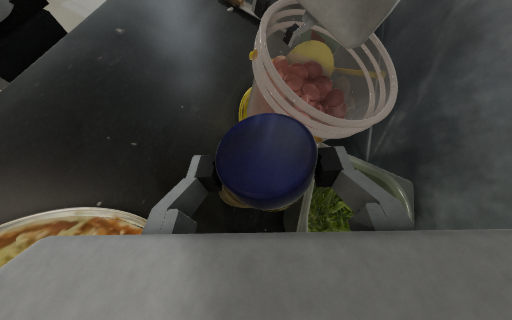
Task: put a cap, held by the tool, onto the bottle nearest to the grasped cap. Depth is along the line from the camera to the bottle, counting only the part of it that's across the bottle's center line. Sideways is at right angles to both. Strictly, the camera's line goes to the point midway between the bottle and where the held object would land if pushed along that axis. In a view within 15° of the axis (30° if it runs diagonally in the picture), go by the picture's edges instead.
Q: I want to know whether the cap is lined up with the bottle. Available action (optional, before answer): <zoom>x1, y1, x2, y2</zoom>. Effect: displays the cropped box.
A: <zoom>190, 90, 360, 260</zoom>
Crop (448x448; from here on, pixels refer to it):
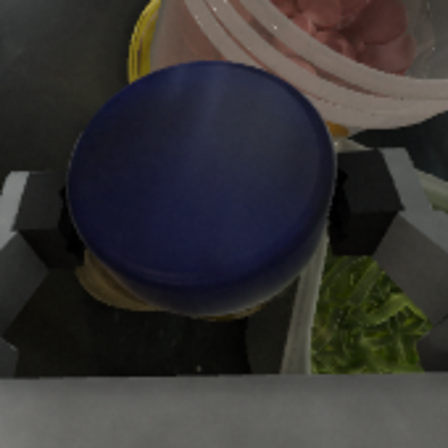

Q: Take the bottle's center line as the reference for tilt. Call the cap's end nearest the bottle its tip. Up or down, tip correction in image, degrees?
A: Up 25°

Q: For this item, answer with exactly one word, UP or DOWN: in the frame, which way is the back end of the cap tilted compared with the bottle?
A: UP

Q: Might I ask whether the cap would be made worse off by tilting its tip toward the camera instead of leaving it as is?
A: No

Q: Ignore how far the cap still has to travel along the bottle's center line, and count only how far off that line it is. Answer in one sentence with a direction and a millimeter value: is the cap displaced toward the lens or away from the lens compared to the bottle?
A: It is displaced 16 mm toward the lens.
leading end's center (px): (204, 199)
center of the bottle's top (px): (238, 224)
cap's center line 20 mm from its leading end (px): (192, 153)
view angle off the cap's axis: 29 deg
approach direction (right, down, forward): [-0.24, 0.26, 0.93]
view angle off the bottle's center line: 25 deg
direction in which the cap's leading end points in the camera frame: [0.18, 0.50, 0.85]
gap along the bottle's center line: 23 mm
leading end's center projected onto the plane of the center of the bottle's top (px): (179, 216)
